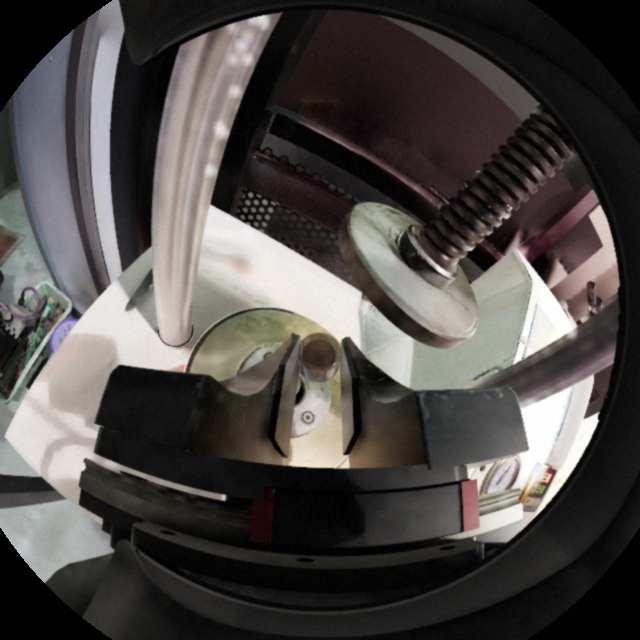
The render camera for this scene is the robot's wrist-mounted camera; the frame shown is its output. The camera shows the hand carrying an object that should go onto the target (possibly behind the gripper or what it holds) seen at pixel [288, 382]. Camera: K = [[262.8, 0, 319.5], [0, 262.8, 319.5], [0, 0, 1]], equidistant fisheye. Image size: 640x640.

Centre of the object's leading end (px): (318, 364)
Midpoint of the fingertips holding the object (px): (319, 333)
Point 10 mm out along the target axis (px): (293, 377)
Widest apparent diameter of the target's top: 27 px
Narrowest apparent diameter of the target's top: 24 px

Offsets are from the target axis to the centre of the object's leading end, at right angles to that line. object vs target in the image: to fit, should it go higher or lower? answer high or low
low

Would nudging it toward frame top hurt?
Yes
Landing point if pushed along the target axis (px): (301, 378)
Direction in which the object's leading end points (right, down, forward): [-0.02, 0.59, 0.81]

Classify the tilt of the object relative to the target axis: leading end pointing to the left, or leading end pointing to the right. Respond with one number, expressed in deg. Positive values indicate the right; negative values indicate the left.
25

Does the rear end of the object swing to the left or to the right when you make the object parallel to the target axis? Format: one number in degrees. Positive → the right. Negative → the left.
25
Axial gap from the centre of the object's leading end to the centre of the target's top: 28.0 mm
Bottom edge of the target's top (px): (287, 395)
